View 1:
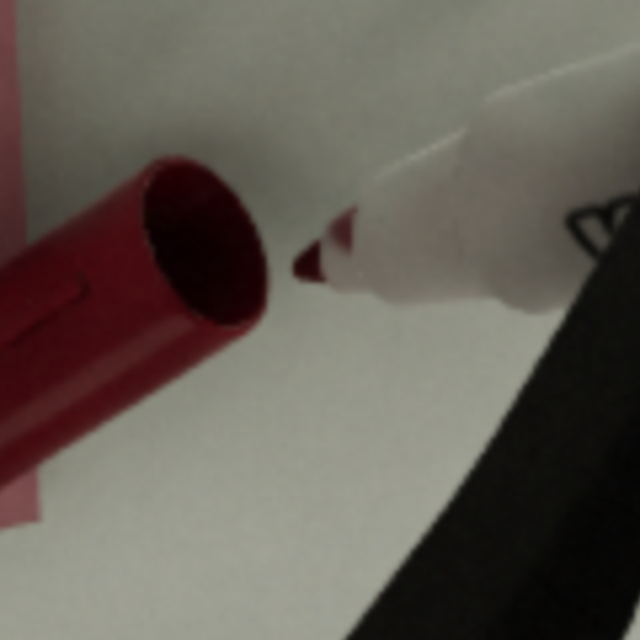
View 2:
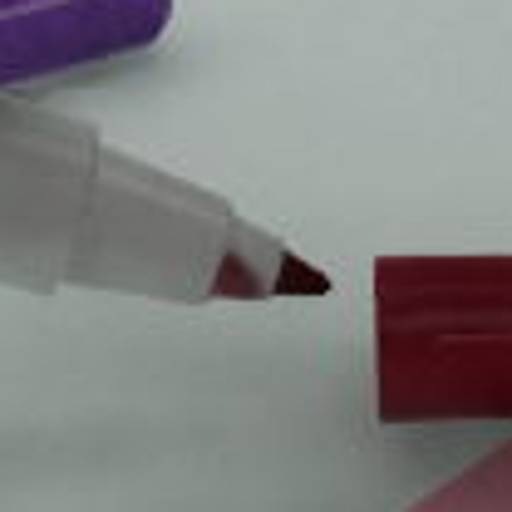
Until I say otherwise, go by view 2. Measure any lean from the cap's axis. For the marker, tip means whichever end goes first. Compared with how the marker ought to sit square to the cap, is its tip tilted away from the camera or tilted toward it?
Away from the camera
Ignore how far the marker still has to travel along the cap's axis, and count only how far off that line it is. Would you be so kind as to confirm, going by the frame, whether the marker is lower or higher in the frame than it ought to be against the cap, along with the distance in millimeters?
Higher, 5 mm
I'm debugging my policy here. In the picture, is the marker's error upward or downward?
Upward
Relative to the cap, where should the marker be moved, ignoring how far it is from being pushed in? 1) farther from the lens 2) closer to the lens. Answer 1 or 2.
2
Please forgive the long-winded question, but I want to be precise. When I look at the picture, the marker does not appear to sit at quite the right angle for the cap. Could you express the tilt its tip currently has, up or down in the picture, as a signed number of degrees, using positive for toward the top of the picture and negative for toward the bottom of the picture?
-17°
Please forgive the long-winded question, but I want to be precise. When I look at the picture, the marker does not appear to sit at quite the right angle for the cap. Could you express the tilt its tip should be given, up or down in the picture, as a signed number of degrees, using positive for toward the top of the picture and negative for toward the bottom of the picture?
+17°
